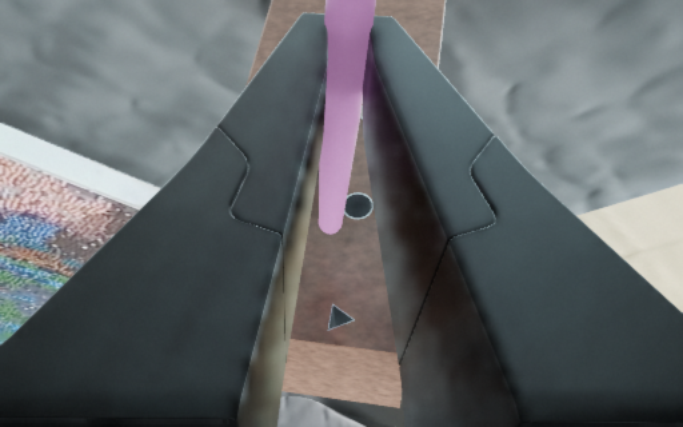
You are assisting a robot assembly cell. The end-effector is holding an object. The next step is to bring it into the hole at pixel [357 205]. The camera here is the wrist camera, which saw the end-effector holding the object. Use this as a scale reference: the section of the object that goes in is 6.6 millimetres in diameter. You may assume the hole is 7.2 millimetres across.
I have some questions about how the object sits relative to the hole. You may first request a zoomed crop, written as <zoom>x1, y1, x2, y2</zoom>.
<zoom>230, 160, 470, 400</zoom>
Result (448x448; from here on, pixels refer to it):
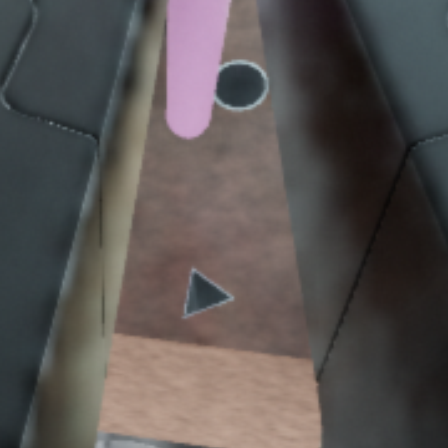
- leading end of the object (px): [187, 120]
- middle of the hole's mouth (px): [239, 85]
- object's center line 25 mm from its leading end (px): [198, 7]
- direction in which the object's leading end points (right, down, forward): [-0.06, 0.49, 0.87]
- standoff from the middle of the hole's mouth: 13 mm
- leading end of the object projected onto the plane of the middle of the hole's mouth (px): [193, 171]
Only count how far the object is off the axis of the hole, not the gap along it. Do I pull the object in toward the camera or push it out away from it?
Push it out away from the camera, 13 mm.
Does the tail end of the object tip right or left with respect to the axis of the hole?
right
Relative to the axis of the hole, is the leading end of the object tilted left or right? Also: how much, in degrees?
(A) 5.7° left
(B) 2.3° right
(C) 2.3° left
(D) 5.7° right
A
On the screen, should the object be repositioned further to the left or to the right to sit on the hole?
It should be repositioned further to the right.
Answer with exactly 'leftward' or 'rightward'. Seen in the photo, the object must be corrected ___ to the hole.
rightward
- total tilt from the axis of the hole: 6.2°
